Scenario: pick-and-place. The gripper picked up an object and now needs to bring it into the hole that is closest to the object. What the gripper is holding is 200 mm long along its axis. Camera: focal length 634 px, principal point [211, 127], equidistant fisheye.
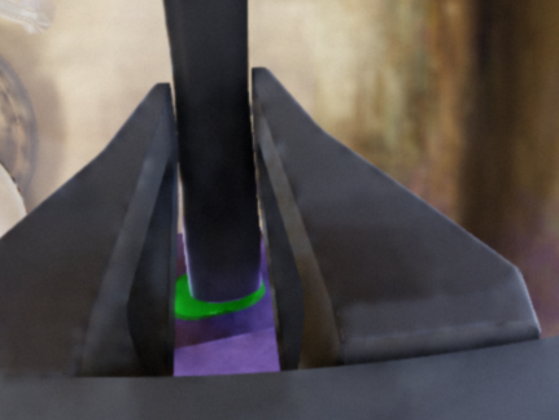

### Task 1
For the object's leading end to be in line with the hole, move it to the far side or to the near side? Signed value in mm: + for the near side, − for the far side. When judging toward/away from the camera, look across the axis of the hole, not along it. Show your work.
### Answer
Leading end at [225, 293], hole at [213, 290]
Gap along the axis ≈ 1.8 mm
Pushed straight in, it lands at [226, 298]
Its miss has a component of 10.4 px to the near side
Scale that way ≈ 2.78 px/mm
Offset = 10.4 / 2.78 = 3.7 mm
Final answer: -3.7
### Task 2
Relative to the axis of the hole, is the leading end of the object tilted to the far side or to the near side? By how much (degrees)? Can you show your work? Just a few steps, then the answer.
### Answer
If it were straight, the object would be seen about 46° from end-on
It's seen about 44° from end-on
Its rear end leans 46 - 44 = 2° to the near side, so its leading end points to the far side
Final answer: far side, 2°
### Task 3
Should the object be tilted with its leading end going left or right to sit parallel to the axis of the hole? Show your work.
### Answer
Leading end at [225, 293]
50 mm back along its center line: [212, 113]
If it were straight, that would be at [190, 112]
The difference has a component of 21.0 px right
At about 5.07 px/mm, that's 21.0 / 5.07 = 4.1 mm
Its rear end leans asin(4.1 / 50) = 5° that way, so its leading end points left
Final answer: right
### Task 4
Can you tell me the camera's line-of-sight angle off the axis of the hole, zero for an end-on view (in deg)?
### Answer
47°
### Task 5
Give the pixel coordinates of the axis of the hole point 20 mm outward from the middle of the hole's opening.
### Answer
[200, 228]
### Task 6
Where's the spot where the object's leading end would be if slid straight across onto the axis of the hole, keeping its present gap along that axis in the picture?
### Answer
[212, 285]
